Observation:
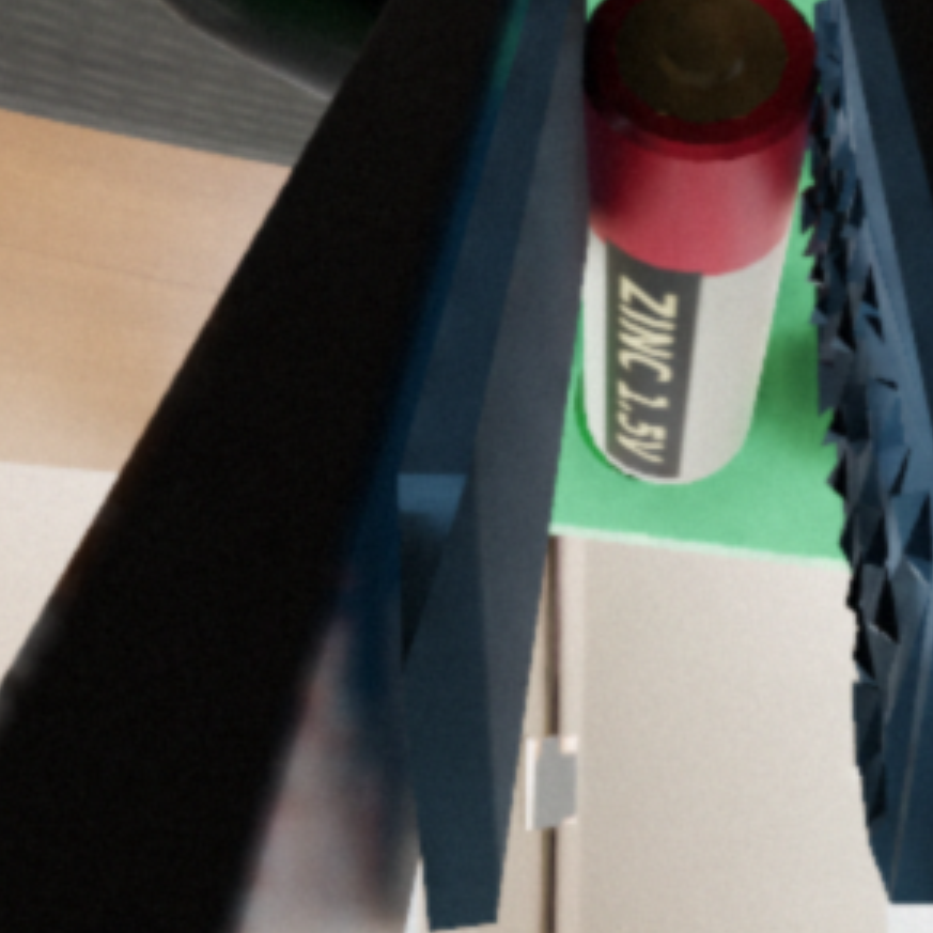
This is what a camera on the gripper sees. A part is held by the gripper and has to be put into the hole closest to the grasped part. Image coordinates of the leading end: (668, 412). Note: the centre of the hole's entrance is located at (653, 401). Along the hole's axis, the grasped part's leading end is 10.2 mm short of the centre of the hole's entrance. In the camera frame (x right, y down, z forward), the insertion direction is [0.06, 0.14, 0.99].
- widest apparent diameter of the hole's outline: 162 px
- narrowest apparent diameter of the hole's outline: 158 px
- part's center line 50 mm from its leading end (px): (701, 45)
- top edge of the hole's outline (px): (654, 321)
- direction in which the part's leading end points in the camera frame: [-0.09, 0.43, 0.90]
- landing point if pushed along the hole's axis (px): (680, 426)
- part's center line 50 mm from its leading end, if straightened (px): (566, 293)
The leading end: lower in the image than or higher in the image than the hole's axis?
lower
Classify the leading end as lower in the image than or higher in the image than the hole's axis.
lower
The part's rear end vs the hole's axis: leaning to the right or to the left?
right
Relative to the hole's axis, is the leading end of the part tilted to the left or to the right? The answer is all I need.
left
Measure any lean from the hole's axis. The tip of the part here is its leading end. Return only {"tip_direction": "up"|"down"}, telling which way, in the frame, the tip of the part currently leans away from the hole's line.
{"tip_direction": "down"}
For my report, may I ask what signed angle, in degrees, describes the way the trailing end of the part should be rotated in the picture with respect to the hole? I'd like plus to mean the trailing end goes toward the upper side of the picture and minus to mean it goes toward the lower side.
-17°
